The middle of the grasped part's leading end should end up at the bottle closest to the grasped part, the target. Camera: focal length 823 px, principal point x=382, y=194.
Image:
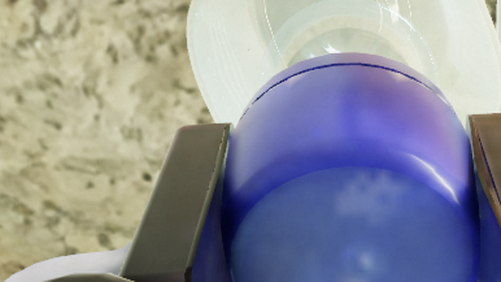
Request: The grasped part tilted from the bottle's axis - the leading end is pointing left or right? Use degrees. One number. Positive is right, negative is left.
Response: -1

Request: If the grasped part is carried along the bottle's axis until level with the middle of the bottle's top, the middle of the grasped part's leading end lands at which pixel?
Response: x=350, y=107

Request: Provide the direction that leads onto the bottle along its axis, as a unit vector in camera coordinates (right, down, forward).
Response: [-0.03, -0.29, 0.96]

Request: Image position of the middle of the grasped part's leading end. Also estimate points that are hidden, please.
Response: x=349, y=150

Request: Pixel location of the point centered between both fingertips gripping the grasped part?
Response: x=353, y=184

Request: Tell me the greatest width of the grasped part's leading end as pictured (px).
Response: 227 px

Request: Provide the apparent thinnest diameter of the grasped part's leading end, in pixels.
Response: 189 px

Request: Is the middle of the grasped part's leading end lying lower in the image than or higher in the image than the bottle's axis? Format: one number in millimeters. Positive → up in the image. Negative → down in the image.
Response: 0.5

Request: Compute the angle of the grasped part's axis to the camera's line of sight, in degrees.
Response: 34°

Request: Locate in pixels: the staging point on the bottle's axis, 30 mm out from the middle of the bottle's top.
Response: x=346, y=154

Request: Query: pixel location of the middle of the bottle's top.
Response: x=348, y=110

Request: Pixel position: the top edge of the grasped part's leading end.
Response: x=348, y=47

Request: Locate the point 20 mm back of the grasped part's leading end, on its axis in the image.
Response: x=352, y=254

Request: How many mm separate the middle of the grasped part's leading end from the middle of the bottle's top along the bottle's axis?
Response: Can't tell exactly from nearly end-on: about 19 to 33 mm. A side view would settle it.

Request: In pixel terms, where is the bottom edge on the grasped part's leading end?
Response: x=349, y=237

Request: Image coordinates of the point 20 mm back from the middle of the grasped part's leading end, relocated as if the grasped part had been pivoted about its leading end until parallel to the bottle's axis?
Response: x=348, y=195

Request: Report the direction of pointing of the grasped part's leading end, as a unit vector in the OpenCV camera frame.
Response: [-0.05, -0.60, 0.80]

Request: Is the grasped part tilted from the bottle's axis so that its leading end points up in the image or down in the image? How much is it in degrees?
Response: Up, 20°

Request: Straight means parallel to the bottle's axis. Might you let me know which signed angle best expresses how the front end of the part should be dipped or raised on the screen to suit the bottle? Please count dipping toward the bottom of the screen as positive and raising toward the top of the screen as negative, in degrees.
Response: +20°
